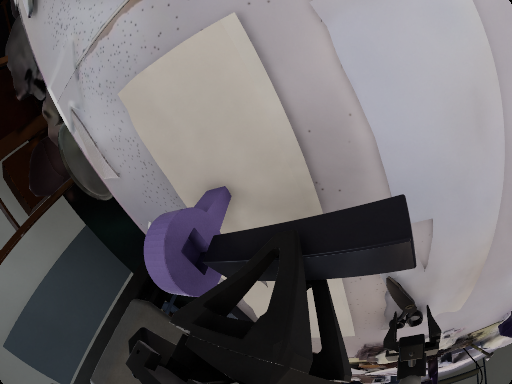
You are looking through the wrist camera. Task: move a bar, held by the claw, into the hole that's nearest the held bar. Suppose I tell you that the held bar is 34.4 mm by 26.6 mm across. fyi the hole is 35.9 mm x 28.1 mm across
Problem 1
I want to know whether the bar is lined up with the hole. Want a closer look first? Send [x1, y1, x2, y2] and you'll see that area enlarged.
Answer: [170, 124, 430, 384]
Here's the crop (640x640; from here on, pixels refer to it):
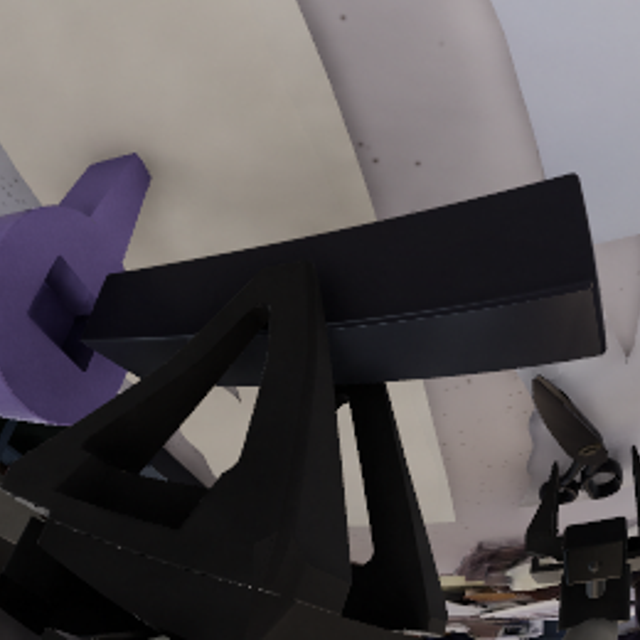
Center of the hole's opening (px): [71, 314]
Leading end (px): [127, 330]
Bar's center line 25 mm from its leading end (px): [178, 327]
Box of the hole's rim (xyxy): [26, 253, 109, 373]
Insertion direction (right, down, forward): [-0.89, 0.20, 0.42]
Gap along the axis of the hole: 20.9 mm
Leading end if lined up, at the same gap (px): [117, 311]

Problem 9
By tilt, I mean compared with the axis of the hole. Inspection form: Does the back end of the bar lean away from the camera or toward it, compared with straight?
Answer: The back end leans 14° toward the camera.

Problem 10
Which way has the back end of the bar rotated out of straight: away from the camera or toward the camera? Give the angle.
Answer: Toward the camera, 14°

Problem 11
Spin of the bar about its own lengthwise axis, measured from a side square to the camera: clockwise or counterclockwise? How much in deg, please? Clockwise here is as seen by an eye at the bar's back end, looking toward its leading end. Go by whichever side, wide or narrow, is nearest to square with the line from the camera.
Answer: 30 deg clockwise

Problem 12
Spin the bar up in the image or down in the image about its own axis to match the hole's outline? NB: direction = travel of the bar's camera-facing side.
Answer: Up

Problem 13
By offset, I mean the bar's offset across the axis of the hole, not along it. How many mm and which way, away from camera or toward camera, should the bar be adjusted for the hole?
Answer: 5.1 mm toward the camera.

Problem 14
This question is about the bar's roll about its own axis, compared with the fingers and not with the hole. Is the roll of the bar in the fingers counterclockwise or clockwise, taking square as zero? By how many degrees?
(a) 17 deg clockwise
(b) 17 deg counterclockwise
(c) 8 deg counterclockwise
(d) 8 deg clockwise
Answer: c
